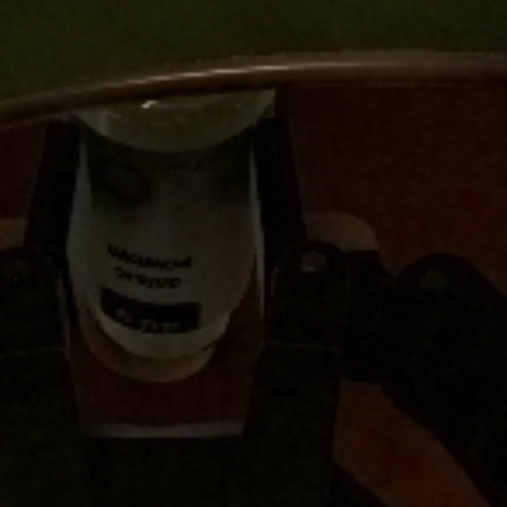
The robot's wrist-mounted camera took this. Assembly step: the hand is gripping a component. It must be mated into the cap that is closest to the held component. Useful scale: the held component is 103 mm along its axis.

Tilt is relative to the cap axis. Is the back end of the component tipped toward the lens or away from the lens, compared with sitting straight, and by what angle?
Toward the lens, 11°
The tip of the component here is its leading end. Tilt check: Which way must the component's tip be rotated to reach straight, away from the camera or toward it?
The tip must be rotated 11° toward the camera.
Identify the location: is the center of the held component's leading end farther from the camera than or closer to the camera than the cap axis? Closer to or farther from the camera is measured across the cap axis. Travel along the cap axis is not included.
closer
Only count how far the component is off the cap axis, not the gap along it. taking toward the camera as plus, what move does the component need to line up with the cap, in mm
-5.1 mm
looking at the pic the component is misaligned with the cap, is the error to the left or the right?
to the right
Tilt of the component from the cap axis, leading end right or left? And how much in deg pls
8° right
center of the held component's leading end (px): (164, 299)
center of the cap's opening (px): (157, 299)
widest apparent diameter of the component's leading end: 136 px
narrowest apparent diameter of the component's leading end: 114 px
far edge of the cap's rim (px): (173, 249)
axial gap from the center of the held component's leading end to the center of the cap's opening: 6.6 mm
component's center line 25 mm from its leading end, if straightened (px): (183, 239)
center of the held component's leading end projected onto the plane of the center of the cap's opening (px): (159, 314)
